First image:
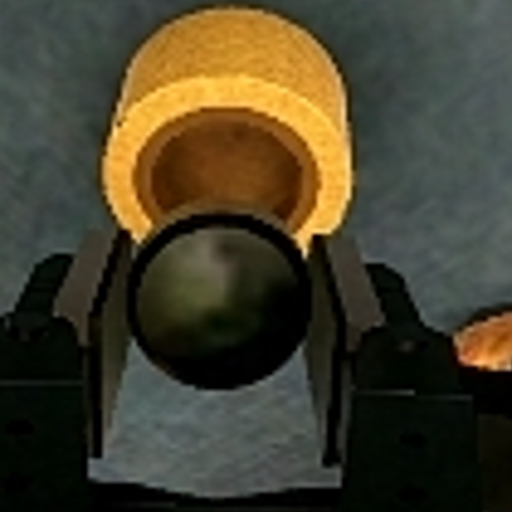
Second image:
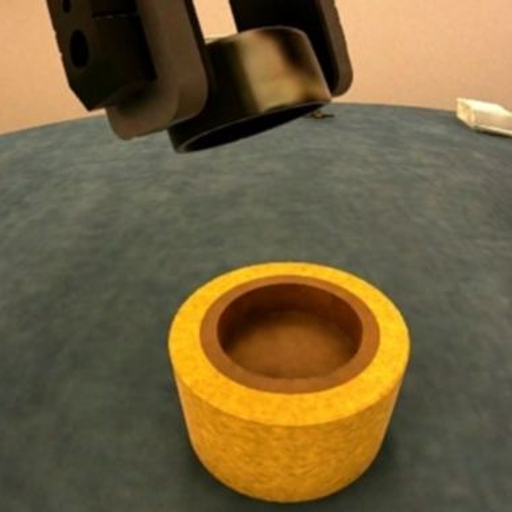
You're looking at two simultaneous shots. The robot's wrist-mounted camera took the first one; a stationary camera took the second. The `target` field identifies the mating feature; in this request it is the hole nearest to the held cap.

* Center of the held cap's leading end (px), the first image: (219, 281)
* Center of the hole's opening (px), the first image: (226, 184)
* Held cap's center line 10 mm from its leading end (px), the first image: (217, 297)
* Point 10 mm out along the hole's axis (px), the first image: (223, 214)
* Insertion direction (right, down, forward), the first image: [0.06, -0.46, 0.88]
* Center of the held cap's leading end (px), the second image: (254, 129)
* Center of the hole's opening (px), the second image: (289, 325)
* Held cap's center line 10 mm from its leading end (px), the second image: (234, 81)
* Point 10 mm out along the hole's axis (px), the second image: (290, 286)
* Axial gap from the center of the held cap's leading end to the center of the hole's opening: 40.3 mm
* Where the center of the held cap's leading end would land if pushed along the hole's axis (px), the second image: (261, 306)
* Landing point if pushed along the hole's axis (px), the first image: (231, 149)
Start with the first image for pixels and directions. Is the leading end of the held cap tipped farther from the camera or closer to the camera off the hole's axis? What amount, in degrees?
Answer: 27° farther
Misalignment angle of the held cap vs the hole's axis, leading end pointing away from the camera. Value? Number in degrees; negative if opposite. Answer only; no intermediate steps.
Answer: 27
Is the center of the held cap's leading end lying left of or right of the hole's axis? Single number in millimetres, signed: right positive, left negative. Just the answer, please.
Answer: 0.3
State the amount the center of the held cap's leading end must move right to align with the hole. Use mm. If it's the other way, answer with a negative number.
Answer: -0.3
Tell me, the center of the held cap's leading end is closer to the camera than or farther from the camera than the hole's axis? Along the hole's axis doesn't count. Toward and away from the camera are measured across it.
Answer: Closer
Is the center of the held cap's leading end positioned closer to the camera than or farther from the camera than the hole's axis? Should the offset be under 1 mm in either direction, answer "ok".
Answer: Closer
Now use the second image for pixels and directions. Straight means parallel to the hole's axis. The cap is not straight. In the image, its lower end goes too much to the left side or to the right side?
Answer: right
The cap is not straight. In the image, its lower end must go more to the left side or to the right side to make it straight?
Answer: left
